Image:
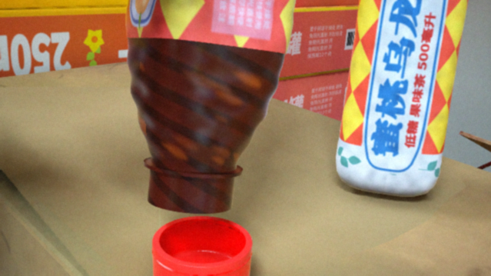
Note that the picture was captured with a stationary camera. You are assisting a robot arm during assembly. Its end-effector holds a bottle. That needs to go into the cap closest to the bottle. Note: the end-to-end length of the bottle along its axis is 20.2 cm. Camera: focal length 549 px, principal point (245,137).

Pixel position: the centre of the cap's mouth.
(202,239)

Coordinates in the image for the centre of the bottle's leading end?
(190,202)

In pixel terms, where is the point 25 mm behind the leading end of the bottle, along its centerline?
(196,140)

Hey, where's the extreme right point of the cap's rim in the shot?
(246,240)

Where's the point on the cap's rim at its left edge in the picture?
(159,238)

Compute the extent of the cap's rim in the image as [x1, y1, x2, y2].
[160, 219, 245, 263]

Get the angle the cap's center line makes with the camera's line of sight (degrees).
60

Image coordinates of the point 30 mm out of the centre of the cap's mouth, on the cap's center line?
(205,170)

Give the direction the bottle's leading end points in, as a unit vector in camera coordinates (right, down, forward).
[-0.10, 0.99, 0.11]

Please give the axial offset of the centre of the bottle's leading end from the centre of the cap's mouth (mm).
13.4

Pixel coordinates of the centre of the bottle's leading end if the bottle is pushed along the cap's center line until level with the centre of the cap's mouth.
(189,232)

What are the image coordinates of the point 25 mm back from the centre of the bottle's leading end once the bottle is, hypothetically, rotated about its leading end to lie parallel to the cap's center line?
(191,143)

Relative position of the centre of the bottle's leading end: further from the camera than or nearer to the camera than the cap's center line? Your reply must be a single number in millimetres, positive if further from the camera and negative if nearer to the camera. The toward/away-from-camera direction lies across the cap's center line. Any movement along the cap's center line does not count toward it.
5.9

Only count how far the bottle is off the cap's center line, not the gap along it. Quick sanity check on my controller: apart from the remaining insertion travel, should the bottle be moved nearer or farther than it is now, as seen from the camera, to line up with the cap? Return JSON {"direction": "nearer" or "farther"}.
{"direction": "nearer"}

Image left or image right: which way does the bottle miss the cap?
Image left

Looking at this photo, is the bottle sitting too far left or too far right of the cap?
It's sitting too far left.

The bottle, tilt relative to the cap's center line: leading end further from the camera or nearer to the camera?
Nearer

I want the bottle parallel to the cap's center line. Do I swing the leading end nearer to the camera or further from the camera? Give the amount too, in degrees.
13 degrees further

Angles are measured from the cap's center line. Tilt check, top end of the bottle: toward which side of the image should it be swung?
Left

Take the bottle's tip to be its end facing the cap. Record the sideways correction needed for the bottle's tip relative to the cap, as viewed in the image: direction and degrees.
Right, 4°

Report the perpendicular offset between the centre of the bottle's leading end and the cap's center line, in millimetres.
8.0
